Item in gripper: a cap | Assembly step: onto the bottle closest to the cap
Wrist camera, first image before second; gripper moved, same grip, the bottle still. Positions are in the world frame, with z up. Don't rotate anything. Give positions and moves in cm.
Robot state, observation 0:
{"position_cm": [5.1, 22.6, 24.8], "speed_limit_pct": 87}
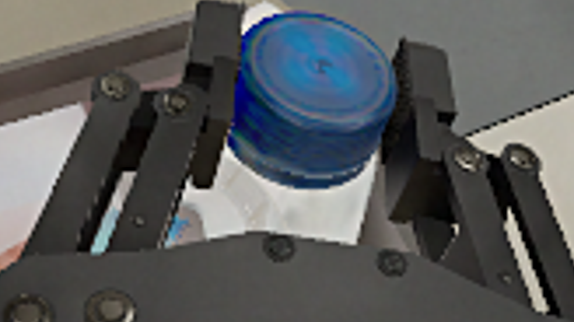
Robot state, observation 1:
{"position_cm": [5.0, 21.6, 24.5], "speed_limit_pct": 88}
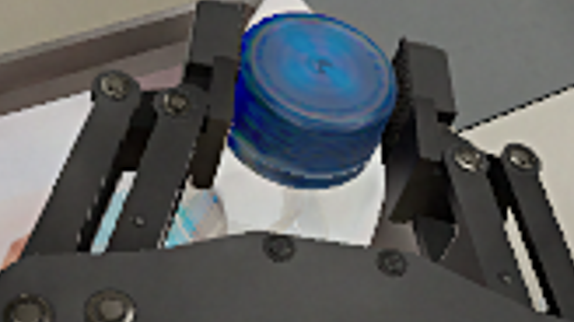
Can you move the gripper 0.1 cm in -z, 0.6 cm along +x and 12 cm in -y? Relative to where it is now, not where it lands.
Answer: [0.6, -12.0, -0.1]
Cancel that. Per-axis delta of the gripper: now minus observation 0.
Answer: [-0.1, -1.0, -0.3]
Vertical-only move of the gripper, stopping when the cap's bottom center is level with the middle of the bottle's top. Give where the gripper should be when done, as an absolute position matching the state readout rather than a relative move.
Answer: [5.0, 21.6, 21.8]
